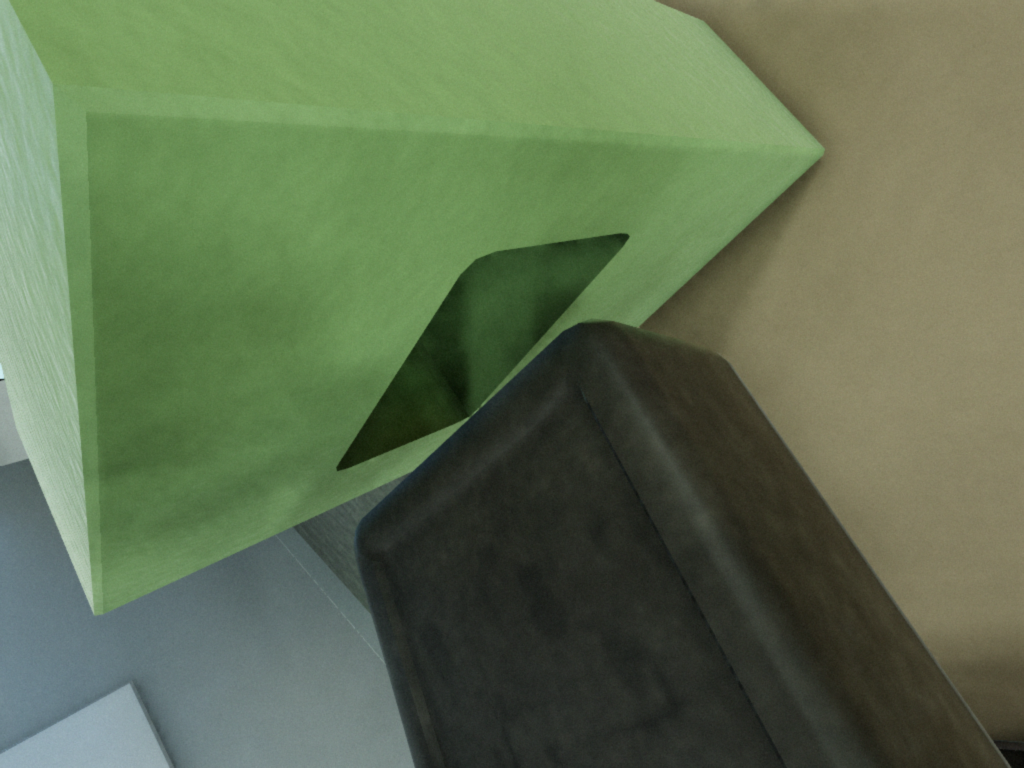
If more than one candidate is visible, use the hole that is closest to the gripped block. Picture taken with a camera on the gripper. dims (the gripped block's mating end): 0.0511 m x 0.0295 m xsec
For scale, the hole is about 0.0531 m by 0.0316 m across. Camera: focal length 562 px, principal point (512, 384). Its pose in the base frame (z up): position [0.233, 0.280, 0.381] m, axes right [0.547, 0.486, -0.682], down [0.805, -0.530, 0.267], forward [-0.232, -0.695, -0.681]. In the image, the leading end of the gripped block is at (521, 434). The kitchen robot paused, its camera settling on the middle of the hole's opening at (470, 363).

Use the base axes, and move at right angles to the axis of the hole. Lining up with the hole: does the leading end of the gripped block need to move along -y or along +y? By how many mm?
-y, 4.5 mm
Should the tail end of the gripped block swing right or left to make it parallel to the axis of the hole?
Right
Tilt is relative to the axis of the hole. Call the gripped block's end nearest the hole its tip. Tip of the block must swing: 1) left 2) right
1
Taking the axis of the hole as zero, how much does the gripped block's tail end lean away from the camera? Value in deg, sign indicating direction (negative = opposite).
-12
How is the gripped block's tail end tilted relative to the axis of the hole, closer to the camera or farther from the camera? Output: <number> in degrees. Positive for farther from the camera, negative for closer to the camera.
-12
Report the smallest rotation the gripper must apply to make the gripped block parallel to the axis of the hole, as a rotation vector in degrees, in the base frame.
[0, 14, -3]
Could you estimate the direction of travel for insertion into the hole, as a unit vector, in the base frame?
[-1.00, 0.00, 0.00]
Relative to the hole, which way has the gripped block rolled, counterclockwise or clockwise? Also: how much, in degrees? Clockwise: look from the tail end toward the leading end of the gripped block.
Clockwise, 12 degrees
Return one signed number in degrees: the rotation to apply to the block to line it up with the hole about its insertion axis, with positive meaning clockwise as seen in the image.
-12
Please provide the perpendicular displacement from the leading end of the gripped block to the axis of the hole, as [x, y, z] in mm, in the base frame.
[0.0, -4.5, -3.5]
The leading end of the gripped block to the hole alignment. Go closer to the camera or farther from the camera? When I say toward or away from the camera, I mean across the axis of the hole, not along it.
Farther
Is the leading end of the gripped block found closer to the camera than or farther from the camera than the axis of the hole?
Closer
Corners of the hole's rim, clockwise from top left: (473, 254), (637, 230), (469, 417), (330, 475)
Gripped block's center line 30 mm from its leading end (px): (625, 658)
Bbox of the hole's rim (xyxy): [330, 230, 637, 475]
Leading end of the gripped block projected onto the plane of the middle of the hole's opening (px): (466, 352)
